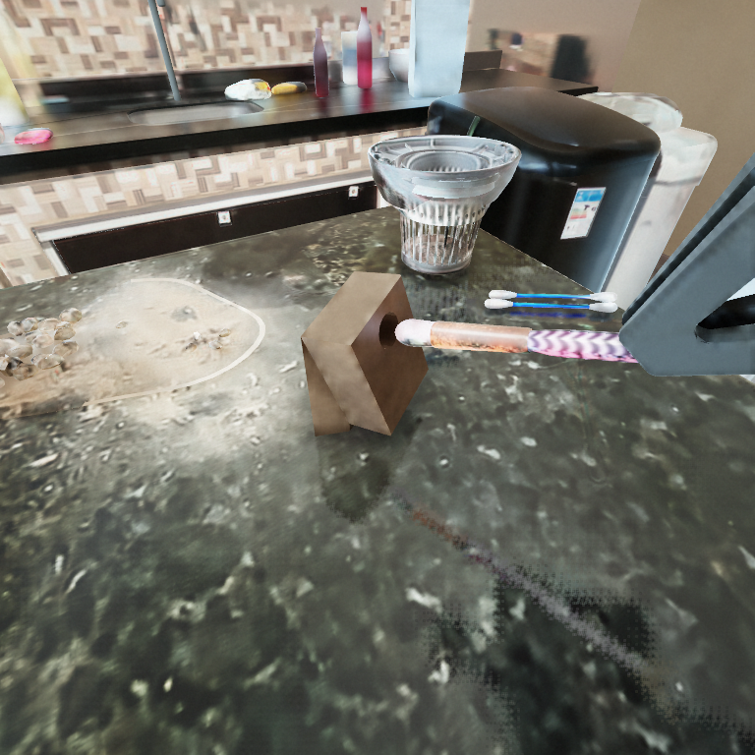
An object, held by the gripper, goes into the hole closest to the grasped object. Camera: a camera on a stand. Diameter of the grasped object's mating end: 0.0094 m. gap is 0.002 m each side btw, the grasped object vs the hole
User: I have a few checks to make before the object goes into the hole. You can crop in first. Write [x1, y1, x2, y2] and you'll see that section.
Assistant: [380, 240, 520, 380]
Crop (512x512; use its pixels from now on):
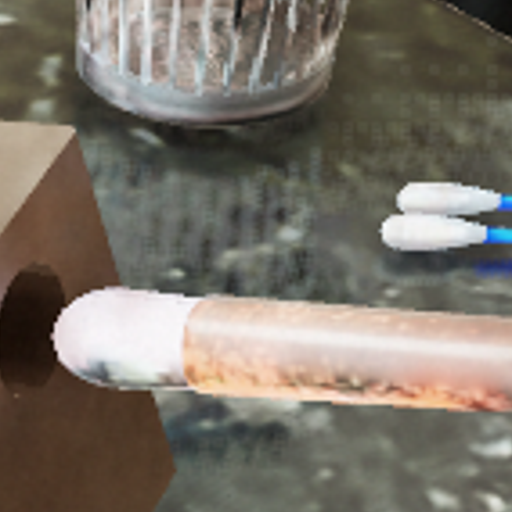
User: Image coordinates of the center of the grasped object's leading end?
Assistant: (58, 334)
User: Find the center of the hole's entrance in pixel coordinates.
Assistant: (31, 330)
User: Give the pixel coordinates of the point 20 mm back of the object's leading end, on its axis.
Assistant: (247, 347)
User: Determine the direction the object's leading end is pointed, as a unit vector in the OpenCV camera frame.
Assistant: [-0.83, -0.12, 0.55]
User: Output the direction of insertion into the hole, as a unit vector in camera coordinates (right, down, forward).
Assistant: [-0.84, -0.18, 0.51]
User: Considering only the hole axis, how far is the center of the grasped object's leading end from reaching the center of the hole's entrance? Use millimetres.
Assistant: 2.9 mm
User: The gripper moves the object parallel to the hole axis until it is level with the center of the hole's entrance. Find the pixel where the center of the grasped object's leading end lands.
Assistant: (33, 330)
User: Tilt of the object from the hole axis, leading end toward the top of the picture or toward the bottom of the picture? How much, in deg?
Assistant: 3.8 degrees down
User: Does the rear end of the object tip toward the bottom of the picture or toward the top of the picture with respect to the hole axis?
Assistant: up
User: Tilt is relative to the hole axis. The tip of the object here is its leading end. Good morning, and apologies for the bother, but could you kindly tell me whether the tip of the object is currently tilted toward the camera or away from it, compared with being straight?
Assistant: Away
